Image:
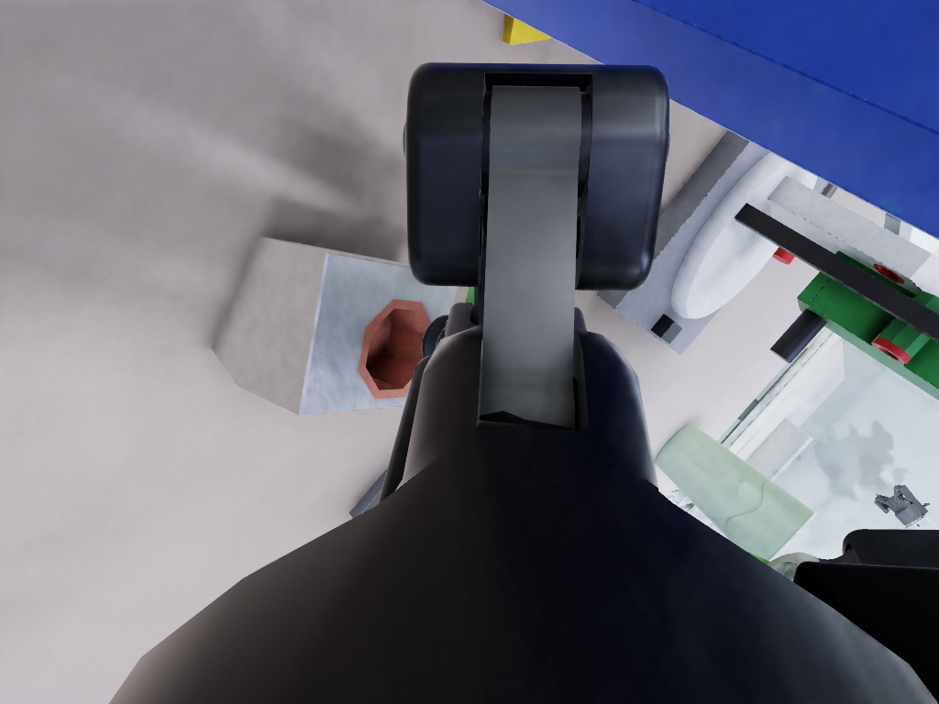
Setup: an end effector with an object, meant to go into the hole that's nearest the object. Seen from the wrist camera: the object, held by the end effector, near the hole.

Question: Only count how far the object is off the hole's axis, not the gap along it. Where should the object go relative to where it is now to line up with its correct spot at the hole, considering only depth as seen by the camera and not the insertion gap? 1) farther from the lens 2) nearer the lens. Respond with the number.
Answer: 2
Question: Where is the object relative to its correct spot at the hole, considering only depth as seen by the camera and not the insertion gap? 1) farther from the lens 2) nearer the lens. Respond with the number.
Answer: 1
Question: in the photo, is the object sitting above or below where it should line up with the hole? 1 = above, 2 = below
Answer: 1
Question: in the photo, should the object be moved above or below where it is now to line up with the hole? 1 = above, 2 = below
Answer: 2
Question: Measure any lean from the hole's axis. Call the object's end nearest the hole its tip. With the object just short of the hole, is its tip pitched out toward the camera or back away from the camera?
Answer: Back away from the camera
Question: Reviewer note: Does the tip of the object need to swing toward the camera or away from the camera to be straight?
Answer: The tip needs to swing 4° toward the camera.
